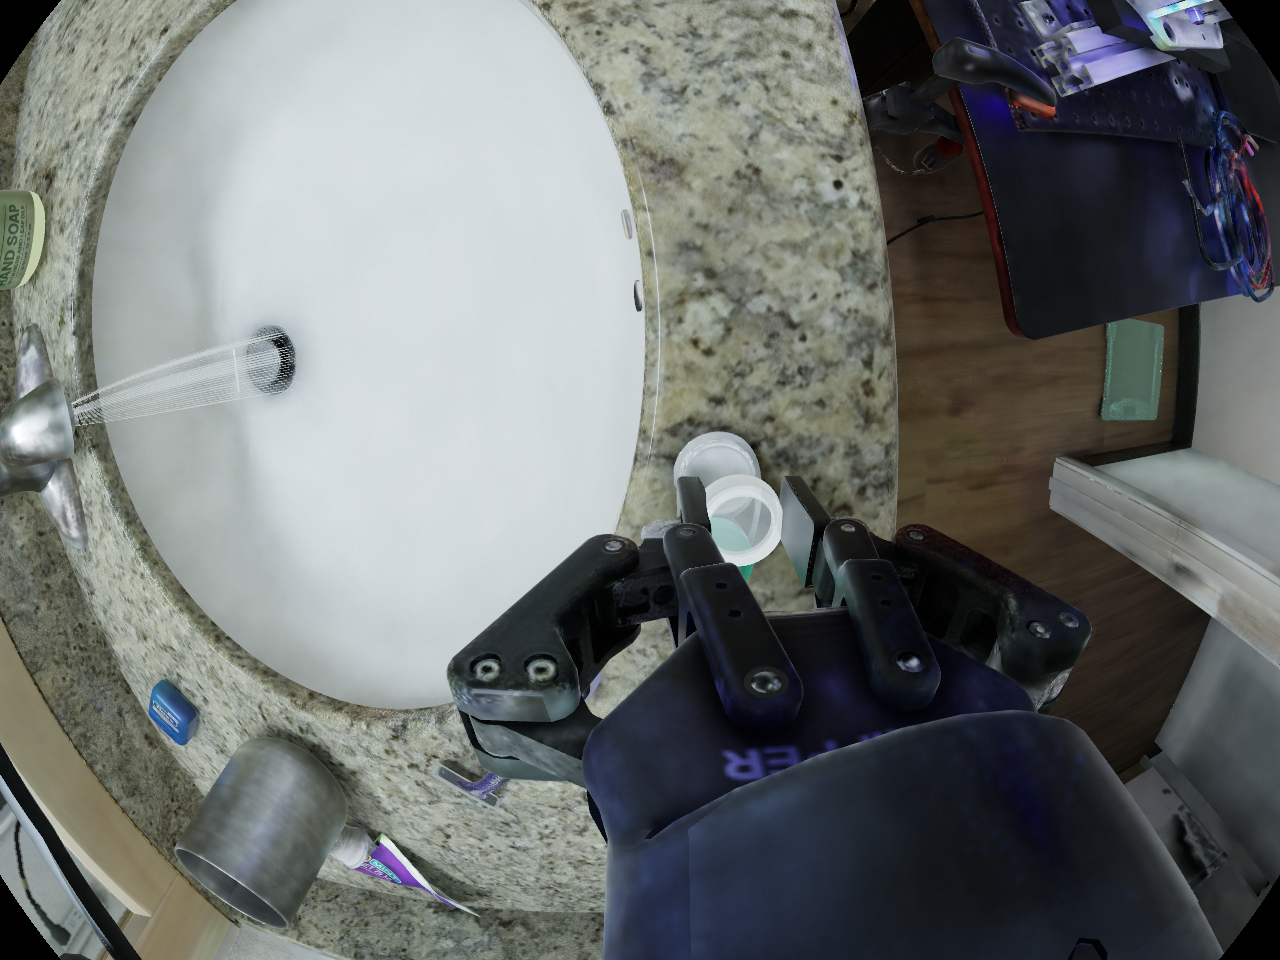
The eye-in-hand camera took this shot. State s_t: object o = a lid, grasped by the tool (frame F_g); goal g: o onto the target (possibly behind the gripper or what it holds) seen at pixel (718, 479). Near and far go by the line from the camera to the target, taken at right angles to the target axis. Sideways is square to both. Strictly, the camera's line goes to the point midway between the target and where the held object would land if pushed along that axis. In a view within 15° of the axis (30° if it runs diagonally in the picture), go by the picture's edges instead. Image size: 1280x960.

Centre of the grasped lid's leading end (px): (737, 517)
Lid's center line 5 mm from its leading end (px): (739, 523)
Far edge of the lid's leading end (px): (753, 553)
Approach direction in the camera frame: [0.00, -0.31, 0.95]
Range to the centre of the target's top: 18.3 cm
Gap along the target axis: 6.5 mm
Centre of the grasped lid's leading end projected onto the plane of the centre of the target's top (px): (733, 510)
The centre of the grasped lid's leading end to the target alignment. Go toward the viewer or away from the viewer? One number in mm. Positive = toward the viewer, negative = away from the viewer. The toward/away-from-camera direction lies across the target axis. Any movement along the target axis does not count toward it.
13.2
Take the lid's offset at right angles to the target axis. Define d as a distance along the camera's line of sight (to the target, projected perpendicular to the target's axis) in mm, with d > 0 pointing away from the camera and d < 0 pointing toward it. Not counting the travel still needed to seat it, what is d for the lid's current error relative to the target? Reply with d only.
13.2
